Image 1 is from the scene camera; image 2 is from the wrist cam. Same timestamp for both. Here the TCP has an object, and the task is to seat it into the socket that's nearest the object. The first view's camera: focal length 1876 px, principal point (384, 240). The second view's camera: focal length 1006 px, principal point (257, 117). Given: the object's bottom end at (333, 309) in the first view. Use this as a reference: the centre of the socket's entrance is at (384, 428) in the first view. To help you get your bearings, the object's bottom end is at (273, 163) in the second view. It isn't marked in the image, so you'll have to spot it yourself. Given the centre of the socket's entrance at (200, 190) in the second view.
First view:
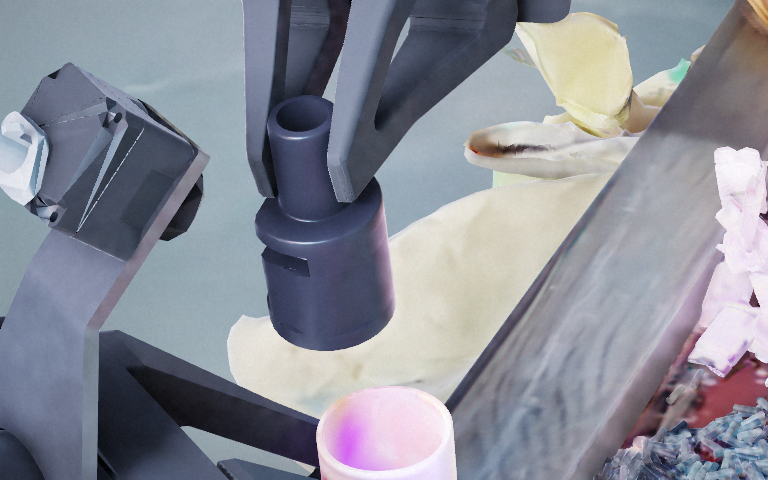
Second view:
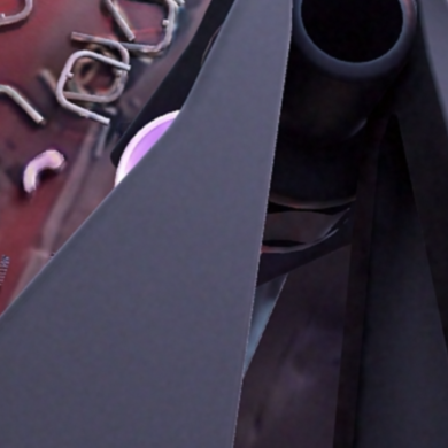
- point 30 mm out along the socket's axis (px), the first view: (373, 322)
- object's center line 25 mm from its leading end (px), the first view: (319, 221)
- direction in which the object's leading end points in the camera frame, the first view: [0.10, 0.75, 0.66]
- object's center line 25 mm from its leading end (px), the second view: (303, 107)
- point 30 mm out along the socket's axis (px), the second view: (214, 161)
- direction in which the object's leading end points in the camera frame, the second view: [-0.14, 0.33, 0.94]
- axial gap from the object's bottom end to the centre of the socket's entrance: 33.5 mm
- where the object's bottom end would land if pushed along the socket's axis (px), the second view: (247, 195)
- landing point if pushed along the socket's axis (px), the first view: (347, 427)
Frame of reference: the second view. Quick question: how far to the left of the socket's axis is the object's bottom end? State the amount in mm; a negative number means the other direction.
-8.4
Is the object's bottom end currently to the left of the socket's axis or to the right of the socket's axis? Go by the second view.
right
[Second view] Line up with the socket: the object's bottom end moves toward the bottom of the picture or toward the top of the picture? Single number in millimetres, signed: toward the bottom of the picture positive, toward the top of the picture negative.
-0.7
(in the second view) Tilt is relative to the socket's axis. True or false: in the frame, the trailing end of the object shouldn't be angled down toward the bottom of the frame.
False
